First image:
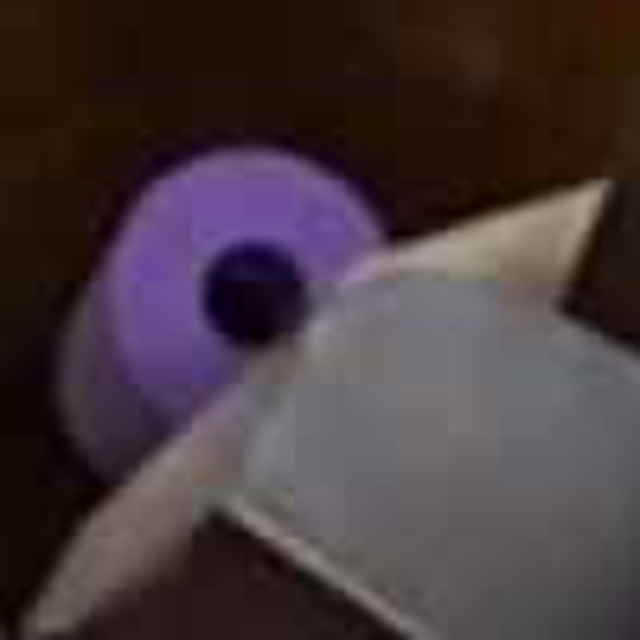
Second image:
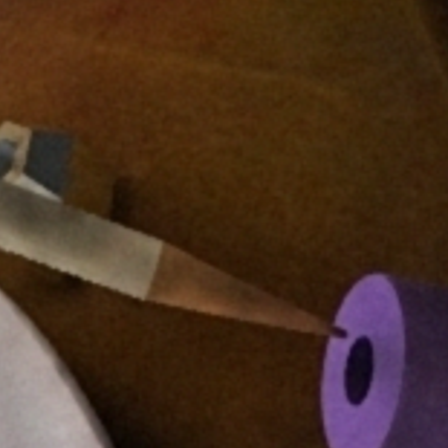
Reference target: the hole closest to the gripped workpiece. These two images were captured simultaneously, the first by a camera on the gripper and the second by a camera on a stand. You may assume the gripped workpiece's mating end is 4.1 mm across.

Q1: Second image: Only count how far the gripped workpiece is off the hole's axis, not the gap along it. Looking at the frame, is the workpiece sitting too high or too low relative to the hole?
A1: Too high
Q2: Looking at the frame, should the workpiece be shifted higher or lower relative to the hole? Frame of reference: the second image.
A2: Lower
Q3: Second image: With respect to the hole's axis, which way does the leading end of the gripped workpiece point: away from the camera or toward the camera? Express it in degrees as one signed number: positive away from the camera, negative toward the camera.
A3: -1
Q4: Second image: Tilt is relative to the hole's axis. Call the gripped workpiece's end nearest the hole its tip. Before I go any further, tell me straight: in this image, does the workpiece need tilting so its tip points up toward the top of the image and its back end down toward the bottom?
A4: Yes
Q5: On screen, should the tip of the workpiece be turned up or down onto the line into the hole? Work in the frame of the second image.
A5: up
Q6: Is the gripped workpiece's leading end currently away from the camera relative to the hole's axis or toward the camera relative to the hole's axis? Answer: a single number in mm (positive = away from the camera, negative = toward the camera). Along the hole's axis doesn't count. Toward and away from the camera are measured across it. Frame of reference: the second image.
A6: 0.3
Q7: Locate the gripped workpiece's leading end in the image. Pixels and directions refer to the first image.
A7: x=291, y=326
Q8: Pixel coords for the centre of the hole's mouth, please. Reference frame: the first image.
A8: x=253, y=294
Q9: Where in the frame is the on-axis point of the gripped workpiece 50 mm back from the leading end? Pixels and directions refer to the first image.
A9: x=549, y=261
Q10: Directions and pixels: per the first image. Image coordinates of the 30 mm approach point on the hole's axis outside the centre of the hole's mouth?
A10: x=332, y=208
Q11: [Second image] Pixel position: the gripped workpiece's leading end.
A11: x=346, y=335
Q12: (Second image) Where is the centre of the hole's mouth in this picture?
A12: x=358, y=370
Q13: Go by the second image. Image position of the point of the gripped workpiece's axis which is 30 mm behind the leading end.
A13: x=63, y=236
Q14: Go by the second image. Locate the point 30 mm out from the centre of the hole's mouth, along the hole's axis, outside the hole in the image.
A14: x=65, y=318
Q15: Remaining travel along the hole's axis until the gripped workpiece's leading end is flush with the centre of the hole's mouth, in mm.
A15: 1.8 mm
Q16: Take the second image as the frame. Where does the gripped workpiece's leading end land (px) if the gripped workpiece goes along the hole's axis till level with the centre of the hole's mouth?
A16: x=362, y=338
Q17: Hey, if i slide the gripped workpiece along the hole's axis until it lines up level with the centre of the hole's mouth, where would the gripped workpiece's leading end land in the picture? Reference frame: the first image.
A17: x=287, y=330
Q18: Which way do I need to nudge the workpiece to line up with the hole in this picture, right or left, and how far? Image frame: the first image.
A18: Left, 2.4 mm
